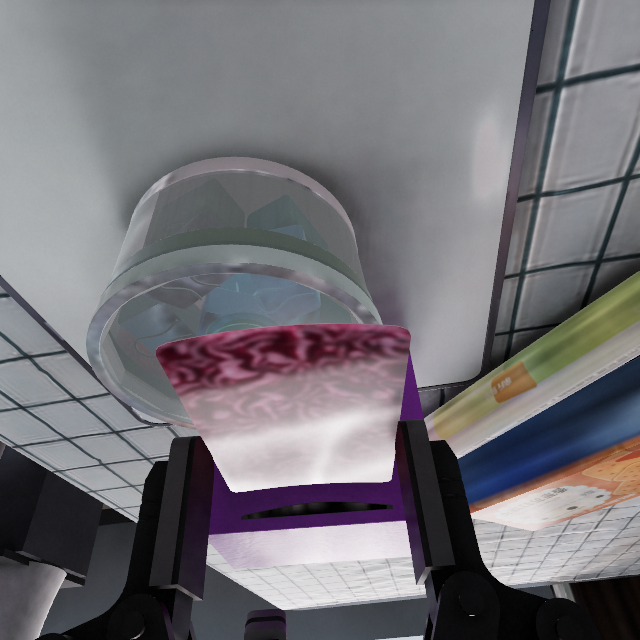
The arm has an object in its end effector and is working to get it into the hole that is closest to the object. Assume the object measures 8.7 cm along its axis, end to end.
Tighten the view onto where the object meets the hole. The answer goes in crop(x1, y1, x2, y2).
crop(180, 270, 490, 580)
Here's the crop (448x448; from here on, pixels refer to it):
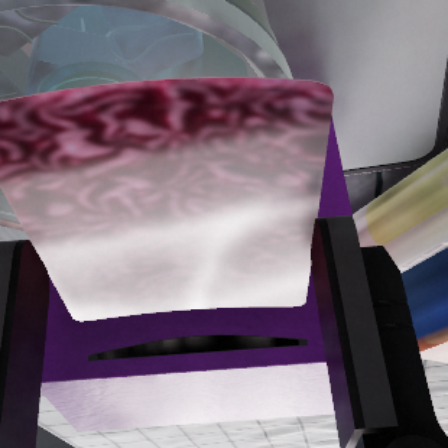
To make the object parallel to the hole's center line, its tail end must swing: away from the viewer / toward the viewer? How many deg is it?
toward, 1°
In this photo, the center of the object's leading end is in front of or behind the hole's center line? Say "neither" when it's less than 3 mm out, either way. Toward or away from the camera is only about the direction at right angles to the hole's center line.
in front
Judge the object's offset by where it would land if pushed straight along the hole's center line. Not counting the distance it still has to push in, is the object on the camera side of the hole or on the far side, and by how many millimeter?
On the camera side, 4 mm.
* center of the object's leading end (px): (189, 311)
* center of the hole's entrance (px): (197, 344)
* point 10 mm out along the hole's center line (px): (194, 332)
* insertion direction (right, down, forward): [0.07, 0.63, 0.77]
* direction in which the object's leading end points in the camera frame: [0.06, 0.65, 0.76]
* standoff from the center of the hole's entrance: 36 mm
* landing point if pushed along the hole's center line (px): (200, 358)
